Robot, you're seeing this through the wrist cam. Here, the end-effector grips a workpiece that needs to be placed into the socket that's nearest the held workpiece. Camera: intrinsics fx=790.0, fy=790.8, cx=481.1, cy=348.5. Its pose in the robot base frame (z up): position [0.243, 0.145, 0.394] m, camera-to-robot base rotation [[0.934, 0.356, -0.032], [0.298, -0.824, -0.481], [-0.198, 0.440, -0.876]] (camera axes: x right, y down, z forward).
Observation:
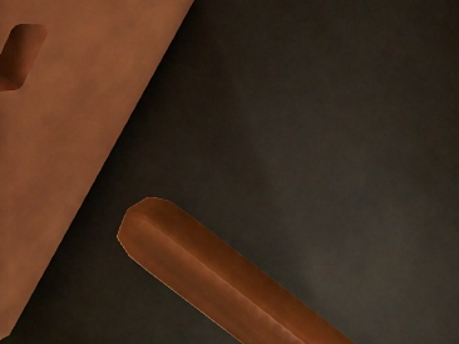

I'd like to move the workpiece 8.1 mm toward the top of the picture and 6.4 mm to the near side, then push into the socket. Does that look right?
Not yet. Roll the workpiece 16.2° clockwise, as seen from its back end. Then make that move, and slide it straight in.
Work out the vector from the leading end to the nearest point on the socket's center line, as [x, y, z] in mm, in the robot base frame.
[3.5, 9.7, 0.8]
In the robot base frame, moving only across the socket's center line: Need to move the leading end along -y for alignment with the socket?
no
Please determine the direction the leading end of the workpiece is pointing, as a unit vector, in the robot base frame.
[-0.94, 0.33, 0.00]
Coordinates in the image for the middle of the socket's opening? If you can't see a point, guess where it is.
[17, 58]
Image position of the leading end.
[131, 215]
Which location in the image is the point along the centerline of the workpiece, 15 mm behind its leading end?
[211, 275]
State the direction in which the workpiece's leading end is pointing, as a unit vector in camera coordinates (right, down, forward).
[-0.78, -0.61, -0.13]
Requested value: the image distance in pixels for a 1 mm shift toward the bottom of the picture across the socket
7.0
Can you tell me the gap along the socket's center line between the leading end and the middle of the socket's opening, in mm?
24.0
